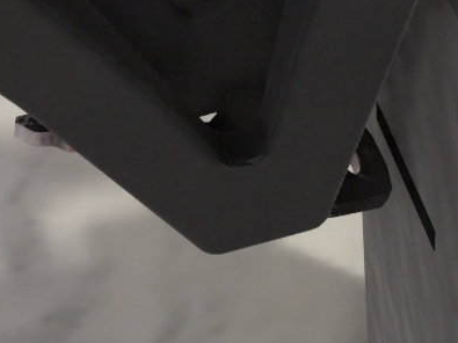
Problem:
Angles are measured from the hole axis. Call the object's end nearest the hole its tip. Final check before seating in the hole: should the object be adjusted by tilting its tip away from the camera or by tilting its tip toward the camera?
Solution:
It should be adjusted by tilting its tip 15° toward the camera.
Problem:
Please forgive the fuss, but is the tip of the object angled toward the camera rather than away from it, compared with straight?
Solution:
No
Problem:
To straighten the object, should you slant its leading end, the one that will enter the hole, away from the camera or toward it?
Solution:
toward
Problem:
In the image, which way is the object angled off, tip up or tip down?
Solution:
Tip down
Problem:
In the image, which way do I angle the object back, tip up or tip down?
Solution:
Tip up
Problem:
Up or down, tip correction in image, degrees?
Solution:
Up 15°
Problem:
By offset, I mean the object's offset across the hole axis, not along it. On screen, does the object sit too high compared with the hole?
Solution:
Yes
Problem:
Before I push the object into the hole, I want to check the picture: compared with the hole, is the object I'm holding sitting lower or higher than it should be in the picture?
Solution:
higher
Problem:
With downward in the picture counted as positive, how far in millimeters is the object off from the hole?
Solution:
-2 mm
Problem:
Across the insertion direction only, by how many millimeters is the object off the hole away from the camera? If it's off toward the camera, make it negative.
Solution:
+2 mm
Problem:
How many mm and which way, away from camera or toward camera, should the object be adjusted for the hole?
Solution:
2 mm toward the camera.
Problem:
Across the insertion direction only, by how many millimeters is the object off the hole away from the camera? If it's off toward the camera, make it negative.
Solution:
+2 mm
